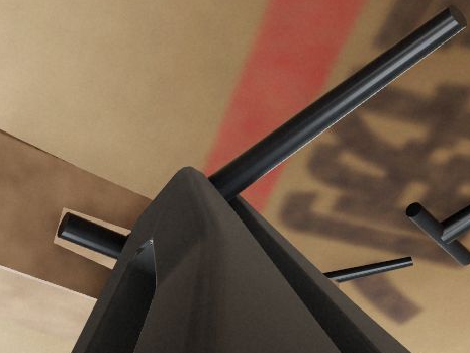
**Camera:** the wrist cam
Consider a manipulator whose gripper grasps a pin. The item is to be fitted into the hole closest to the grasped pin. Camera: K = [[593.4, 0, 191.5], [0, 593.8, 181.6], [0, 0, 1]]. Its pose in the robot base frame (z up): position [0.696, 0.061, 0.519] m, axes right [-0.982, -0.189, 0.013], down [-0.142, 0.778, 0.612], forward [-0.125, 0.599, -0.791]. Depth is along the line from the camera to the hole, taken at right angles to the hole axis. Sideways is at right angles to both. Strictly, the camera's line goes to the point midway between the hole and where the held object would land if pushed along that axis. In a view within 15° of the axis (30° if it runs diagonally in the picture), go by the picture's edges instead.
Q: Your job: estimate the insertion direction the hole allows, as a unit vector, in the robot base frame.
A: [0.38, 0.87, -0.33]
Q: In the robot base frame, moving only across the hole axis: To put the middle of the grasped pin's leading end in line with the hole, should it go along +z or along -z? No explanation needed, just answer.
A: -z
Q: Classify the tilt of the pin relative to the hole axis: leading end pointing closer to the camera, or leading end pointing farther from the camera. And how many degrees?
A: 0°
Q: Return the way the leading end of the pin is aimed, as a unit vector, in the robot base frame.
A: [0.38, 0.87, -0.32]
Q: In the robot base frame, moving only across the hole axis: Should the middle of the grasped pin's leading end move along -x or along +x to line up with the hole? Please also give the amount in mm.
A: 2 mm -x
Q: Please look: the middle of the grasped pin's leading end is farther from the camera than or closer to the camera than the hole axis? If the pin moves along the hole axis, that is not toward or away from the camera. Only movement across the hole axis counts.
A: closer
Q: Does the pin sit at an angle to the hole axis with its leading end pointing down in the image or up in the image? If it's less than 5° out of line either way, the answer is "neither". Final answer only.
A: neither
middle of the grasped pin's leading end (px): (126, 256)
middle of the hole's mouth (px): (133, 254)
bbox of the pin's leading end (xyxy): [54, 219, 189, 290]
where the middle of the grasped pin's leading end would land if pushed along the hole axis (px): (125, 256)
